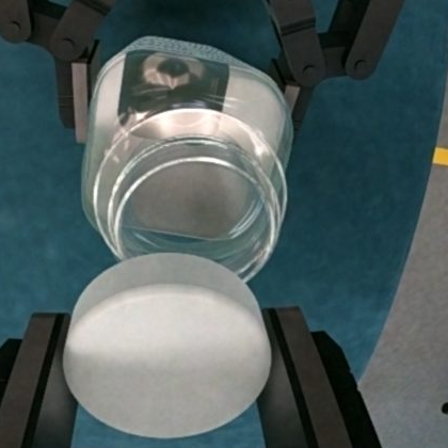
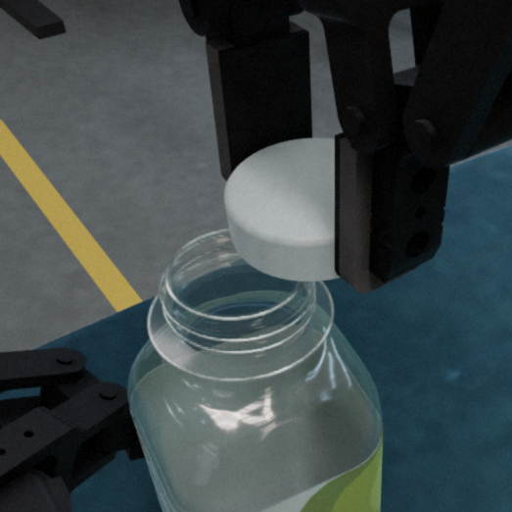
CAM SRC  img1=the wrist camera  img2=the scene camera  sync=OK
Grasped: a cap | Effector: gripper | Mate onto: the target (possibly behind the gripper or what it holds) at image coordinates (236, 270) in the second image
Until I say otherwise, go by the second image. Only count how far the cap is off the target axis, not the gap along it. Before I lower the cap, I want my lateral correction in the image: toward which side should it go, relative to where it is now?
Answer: The left.
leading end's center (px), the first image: (166, 337)
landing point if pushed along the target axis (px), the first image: (166, 310)
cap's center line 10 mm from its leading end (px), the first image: (167, 371)
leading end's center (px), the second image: (316, 224)
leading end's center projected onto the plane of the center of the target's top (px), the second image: (317, 252)
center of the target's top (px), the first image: (195, 235)
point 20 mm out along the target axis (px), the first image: (204, 298)
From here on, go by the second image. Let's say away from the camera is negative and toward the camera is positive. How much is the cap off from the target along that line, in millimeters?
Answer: -4.4 mm
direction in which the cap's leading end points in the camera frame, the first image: [0.05, -0.43, 0.90]
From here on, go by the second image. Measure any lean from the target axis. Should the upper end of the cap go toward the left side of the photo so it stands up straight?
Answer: No
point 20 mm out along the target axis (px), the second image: (226, 201)
